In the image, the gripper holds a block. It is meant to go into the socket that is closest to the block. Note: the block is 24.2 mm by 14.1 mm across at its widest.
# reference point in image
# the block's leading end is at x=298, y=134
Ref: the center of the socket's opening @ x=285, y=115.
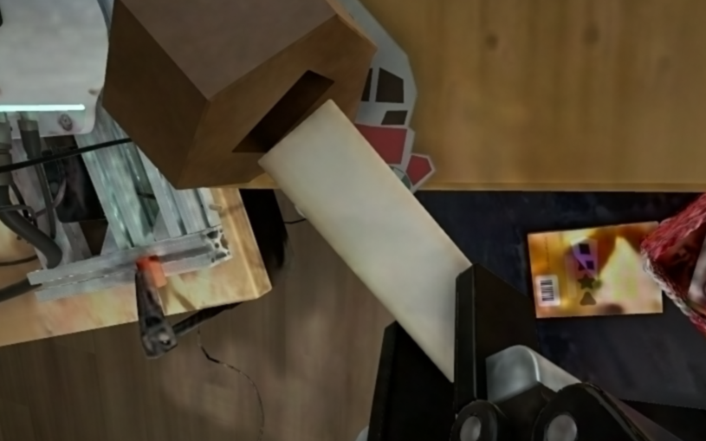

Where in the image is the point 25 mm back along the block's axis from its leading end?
x=362, y=207

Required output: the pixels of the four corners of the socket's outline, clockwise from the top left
x=307, y=69, x=335, y=81, x=266, y=152, x=230, y=152

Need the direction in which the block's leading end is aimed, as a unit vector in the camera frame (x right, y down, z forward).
[-0.65, -0.76, -0.08]

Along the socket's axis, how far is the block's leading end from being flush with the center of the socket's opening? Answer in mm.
5.8 mm

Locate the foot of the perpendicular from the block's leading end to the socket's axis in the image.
x=300, y=132

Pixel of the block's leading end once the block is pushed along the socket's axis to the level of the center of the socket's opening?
x=284, y=117

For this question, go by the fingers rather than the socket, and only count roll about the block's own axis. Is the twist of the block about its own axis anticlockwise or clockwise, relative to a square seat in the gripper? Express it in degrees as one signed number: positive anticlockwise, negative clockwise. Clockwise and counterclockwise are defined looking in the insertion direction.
-33

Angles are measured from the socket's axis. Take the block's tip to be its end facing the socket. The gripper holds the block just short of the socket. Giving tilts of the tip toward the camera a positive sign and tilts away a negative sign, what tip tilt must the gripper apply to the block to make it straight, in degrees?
-3°

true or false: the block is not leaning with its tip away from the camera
true

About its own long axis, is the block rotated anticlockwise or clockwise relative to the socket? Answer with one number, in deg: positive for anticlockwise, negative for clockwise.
-14
